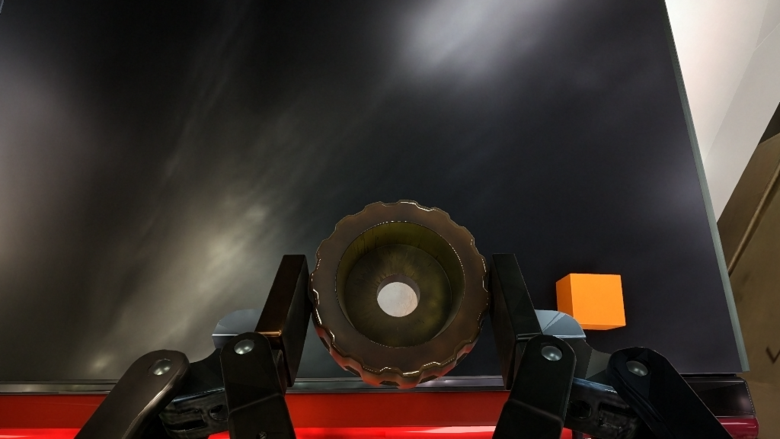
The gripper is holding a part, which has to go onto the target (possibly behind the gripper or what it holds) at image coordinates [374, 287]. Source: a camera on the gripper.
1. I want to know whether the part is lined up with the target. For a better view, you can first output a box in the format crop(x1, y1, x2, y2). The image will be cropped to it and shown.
crop(330, 189, 580, 439)
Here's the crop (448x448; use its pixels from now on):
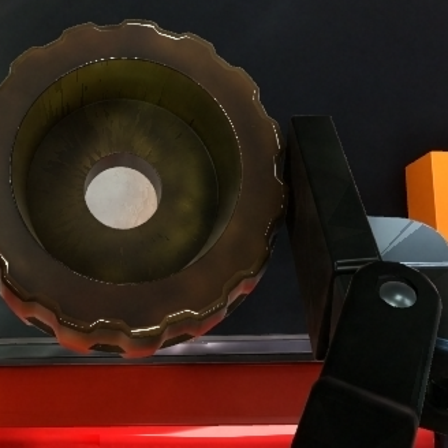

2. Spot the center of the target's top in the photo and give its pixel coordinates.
(80, 176)

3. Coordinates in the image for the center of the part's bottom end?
(120, 203)

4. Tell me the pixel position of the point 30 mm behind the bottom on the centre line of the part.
(125, 167)

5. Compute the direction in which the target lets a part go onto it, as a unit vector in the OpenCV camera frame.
[0.01, 0.29, 0.96]

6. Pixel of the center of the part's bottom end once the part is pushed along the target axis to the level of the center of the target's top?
(120, 208)

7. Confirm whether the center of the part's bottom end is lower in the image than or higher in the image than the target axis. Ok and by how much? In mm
lower, 7 mm

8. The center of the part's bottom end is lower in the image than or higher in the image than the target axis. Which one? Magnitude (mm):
lower, 7 mm

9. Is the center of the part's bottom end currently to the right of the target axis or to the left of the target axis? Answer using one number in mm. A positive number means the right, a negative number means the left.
+9

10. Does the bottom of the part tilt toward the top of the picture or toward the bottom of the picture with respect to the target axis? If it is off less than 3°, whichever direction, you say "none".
down

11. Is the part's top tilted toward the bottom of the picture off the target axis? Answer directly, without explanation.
no
